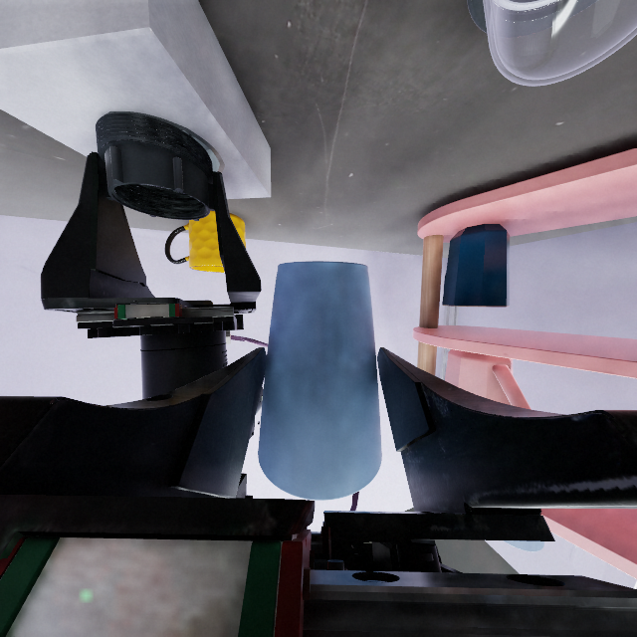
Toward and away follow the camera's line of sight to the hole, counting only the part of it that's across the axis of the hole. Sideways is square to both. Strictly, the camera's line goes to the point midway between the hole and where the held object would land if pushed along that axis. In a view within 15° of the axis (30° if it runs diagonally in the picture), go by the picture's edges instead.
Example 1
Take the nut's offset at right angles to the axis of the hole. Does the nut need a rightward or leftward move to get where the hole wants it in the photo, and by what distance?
Rightward, 4.3 mm
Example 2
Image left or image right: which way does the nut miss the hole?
Image left
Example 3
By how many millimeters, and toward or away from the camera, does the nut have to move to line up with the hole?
3.4 mm away from the camera.
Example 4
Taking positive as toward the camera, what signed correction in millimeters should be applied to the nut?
-3.4 mm
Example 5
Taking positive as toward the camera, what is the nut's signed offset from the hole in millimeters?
+3.4 mm
